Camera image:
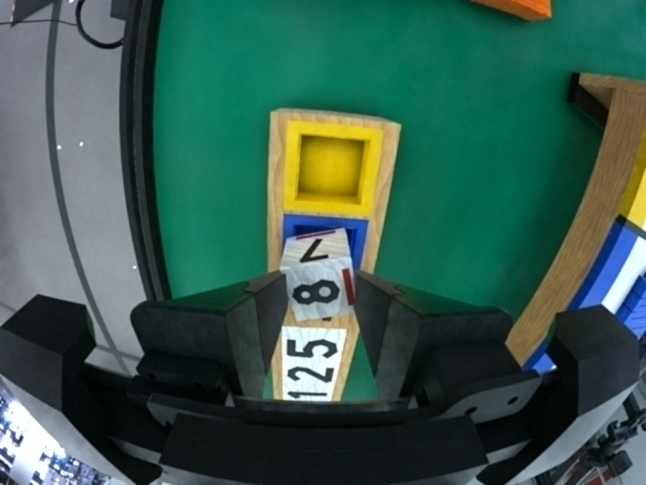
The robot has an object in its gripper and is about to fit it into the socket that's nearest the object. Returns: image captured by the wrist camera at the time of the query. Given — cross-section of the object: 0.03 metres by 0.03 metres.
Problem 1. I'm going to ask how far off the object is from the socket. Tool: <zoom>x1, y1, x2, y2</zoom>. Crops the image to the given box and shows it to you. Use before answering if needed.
<zoom>250, 180, 380, 310</zoom>
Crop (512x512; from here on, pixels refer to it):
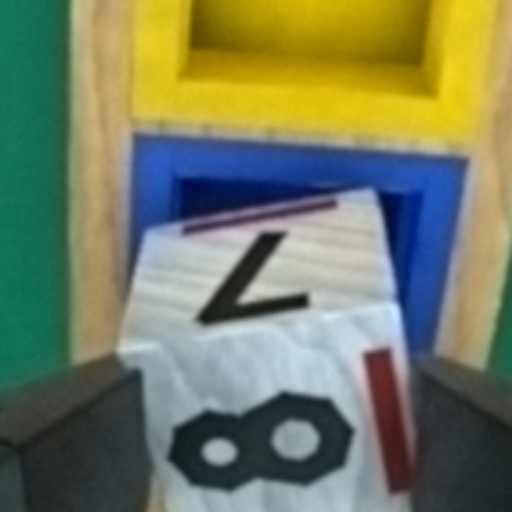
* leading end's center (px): (282, 307)
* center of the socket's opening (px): (287, 290)
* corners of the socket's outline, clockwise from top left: (174, 176), (419, 192), (387, 390), (166, 378)
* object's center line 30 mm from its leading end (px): (282, 442)
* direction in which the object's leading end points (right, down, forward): [-0.01, -0.45, 0.89]
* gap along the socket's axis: 4.8 mm
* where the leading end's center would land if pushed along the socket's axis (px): (281, 288)
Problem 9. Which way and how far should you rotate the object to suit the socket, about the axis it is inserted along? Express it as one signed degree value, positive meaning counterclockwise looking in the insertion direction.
-16°
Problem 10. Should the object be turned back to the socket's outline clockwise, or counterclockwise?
clockwise
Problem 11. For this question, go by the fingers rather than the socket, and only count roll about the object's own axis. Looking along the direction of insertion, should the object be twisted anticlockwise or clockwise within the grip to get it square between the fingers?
clockwise
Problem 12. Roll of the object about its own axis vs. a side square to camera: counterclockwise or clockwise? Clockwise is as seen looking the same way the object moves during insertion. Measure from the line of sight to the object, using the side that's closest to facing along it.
counterclockwise
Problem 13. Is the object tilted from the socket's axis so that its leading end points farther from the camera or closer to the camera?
farther
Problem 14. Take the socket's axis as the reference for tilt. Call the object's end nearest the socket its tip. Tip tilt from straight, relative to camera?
3° away from the camera.
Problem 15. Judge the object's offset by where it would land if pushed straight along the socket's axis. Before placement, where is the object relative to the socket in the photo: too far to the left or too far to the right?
It's too far to the left.
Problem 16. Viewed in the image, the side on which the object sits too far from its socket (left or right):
Left
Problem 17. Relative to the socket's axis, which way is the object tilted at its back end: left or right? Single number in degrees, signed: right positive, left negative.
-1
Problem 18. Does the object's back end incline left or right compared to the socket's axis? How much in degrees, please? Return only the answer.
left, 1°
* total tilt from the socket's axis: 3°
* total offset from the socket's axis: 0.9 mm
